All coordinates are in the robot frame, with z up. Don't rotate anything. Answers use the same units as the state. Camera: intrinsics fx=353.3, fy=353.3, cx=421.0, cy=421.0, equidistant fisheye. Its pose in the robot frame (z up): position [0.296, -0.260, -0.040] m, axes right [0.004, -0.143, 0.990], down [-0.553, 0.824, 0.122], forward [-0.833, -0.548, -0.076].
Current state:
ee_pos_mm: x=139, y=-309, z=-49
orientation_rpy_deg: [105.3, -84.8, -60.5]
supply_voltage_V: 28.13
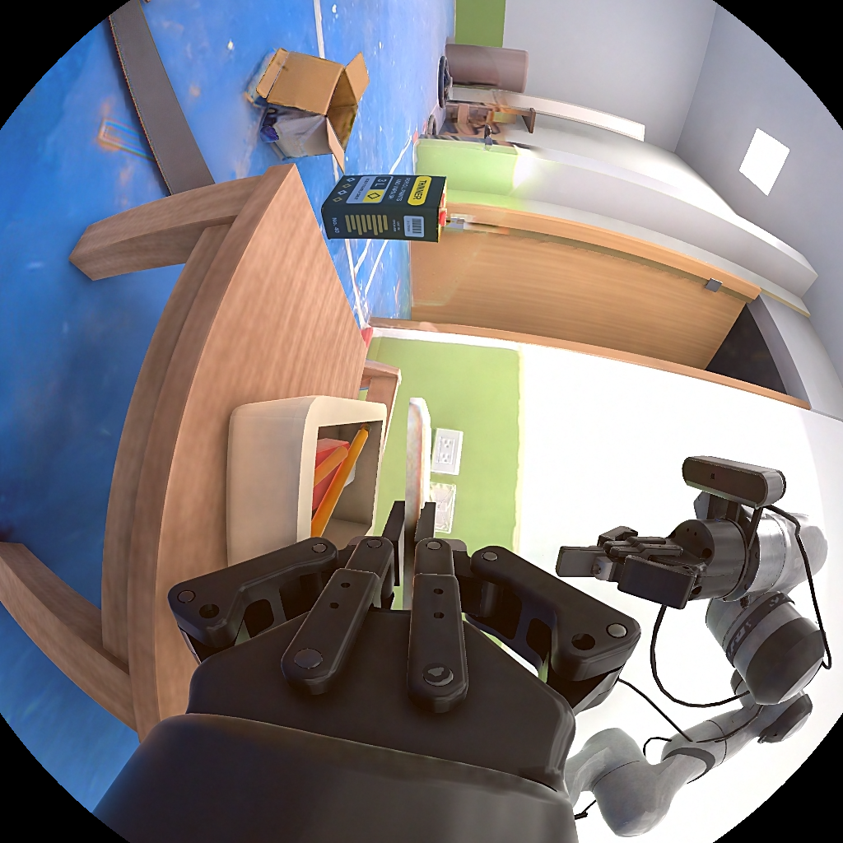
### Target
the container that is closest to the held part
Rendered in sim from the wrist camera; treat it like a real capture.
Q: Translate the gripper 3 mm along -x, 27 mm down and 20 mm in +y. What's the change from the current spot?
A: x=-3, y=20, z=-27
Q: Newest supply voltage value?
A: 28.13 V
